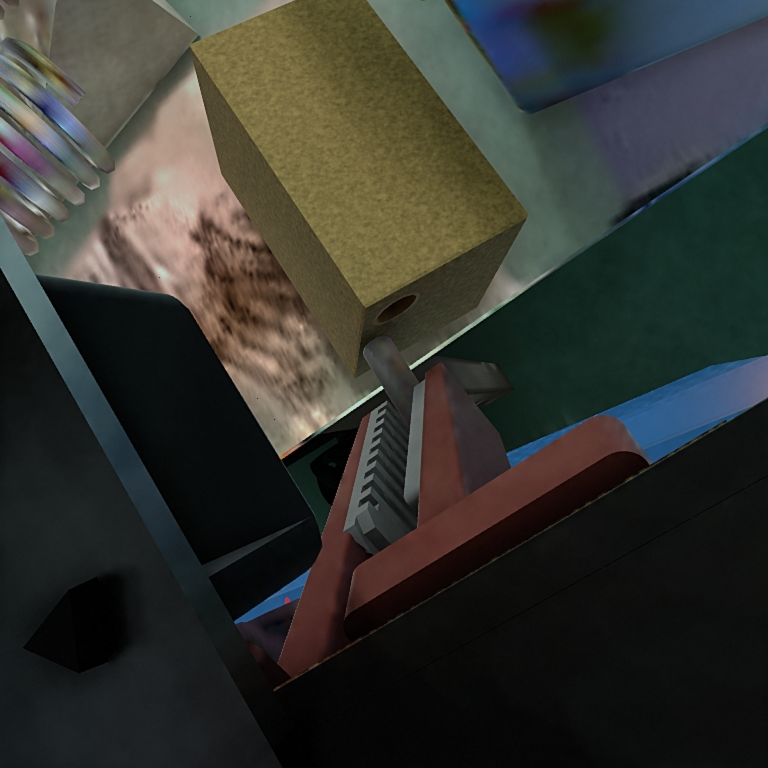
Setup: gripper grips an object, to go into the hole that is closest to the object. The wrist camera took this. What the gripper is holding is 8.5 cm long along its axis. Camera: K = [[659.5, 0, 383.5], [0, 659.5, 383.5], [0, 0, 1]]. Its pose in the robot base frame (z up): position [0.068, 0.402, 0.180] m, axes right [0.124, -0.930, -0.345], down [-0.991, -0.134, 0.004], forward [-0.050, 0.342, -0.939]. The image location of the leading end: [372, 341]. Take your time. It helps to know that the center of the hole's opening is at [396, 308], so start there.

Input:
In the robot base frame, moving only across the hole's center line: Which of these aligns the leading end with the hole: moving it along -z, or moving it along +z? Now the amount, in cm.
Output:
+z, 0.51 cm
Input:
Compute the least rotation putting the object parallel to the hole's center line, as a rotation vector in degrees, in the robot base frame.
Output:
[0, 0, -1]
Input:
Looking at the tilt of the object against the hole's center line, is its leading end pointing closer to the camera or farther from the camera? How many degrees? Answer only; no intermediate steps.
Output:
Closer, 0.3°
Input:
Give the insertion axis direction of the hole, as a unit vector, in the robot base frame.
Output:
[0.74, 0.68, 0.00]
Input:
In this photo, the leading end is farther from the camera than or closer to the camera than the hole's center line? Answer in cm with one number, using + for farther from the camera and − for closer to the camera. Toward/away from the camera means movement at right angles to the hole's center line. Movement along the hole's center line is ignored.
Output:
0.71
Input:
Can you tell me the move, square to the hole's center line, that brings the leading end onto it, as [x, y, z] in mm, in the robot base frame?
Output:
[6.0, -6.5, 5.1]
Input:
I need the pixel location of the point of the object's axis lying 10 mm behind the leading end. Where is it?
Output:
[400, 381]
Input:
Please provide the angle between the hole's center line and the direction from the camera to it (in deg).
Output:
74.0°
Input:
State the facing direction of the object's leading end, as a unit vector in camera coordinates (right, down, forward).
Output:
[-0.55, -0.81, 0.19]
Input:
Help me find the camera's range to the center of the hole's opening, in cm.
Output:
12.5 cm
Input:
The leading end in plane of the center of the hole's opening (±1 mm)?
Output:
Yes
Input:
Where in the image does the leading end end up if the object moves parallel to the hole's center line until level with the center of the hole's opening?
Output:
[370, 338]
